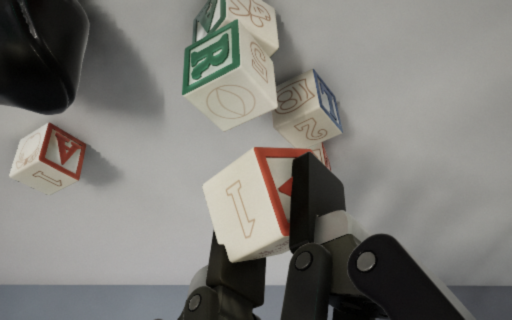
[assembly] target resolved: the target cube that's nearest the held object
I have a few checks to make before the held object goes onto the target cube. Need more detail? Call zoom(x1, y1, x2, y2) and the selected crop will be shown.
zoom(80, 10, 390, 320)
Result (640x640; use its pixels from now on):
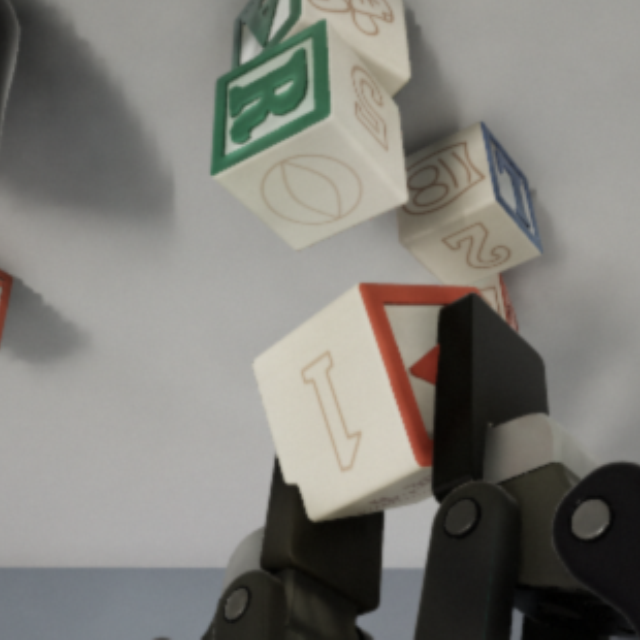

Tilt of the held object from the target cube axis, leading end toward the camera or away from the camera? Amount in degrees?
16 degrees toward

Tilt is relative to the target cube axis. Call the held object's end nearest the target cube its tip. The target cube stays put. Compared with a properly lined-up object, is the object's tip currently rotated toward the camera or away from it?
The tip is rotated 16° toward the camera.

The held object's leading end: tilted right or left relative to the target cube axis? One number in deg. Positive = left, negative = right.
15

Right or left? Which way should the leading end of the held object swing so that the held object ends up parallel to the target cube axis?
Right

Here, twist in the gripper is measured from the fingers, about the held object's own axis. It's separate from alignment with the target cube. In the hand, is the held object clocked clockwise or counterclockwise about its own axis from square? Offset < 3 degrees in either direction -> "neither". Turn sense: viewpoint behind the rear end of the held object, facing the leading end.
Counterclockwise

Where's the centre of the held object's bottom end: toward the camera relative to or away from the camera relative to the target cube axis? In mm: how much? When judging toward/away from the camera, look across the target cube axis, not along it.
8.8 mm toward

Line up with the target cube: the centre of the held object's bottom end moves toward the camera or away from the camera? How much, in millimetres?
8.8 mm away

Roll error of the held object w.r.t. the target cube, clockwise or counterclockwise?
Counterclockwise
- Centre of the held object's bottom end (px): (364, 322)
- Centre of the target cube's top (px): (311, 191)
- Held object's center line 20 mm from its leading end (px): (400, 430)
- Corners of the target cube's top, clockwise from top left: (207, 177), (330, 113), (411, 204), (296, 255)
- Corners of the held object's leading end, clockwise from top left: (247, 360), (357, 279), (480, 283), (368, 355)
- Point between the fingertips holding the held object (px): (410, 371)
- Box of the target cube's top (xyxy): [207, 113, 411, 255]
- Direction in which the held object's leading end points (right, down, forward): [-0.30, -0.90, 0.32]
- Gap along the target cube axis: 39.5 mm
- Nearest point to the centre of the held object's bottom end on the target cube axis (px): (315, 351)
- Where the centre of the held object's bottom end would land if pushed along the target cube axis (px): (353, 158)
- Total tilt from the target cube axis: 21 degrees
